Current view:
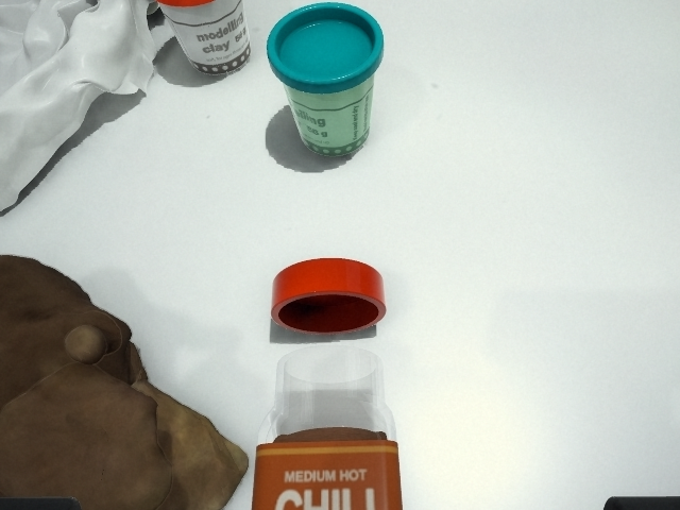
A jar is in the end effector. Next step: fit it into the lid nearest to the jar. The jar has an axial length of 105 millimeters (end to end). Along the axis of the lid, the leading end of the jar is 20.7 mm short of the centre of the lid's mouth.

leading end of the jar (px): (330, 366)
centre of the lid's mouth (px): (328, 314)
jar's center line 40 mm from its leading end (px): (330, 488)
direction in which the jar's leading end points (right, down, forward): [-0.01, -0.83, 0.56]
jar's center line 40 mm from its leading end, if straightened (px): (332, 489)
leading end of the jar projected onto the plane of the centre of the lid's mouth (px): (328, 311)

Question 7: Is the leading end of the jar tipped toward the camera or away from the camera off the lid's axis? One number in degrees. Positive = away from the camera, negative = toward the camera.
6

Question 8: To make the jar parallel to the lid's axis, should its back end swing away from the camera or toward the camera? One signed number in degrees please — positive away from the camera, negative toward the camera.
6

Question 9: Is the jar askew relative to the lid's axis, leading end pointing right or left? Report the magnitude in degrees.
right, 1°
